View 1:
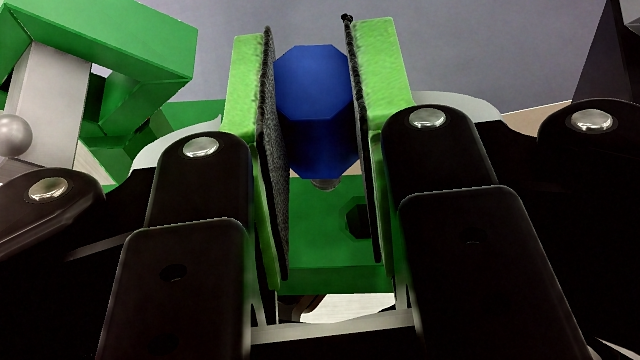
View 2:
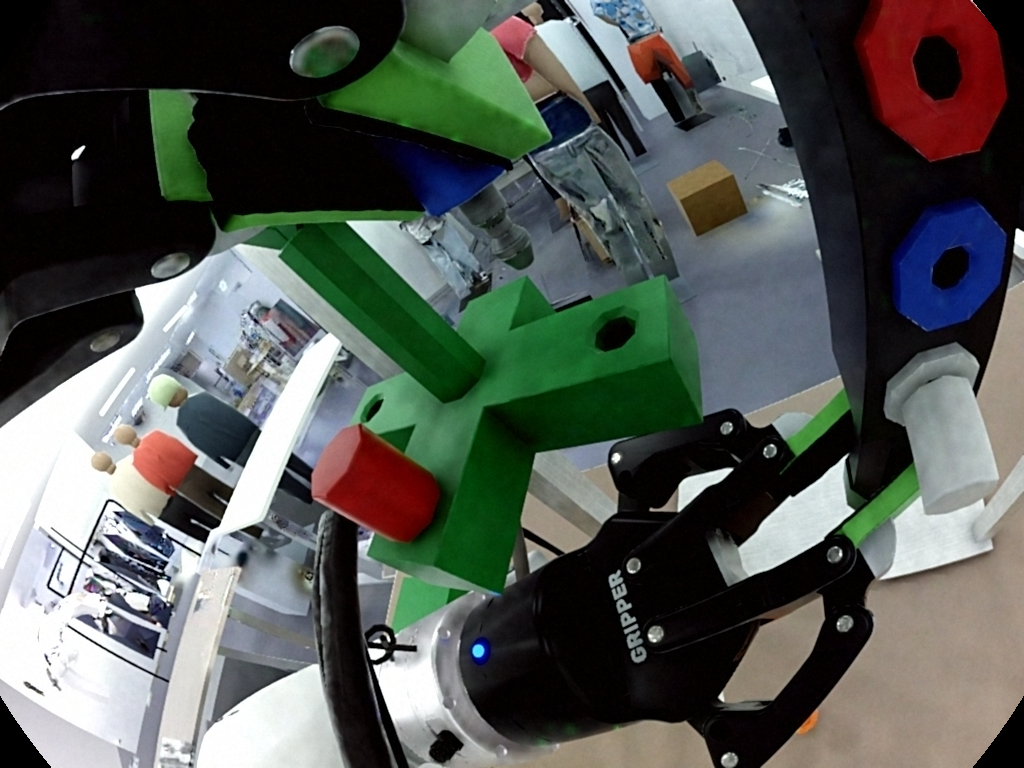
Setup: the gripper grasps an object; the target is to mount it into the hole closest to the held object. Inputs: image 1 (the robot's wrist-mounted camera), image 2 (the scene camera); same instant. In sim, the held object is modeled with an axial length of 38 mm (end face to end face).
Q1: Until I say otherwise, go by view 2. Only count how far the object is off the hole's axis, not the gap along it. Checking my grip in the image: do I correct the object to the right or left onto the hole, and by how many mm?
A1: Right, 5.8 mm
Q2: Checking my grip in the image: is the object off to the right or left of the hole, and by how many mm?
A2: Left, 5.8 mm
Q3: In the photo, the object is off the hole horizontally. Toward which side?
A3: The left side
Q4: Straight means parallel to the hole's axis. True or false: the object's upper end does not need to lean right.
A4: true
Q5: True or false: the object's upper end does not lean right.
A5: false
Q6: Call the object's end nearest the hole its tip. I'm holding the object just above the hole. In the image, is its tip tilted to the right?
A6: No
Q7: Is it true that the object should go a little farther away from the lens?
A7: No
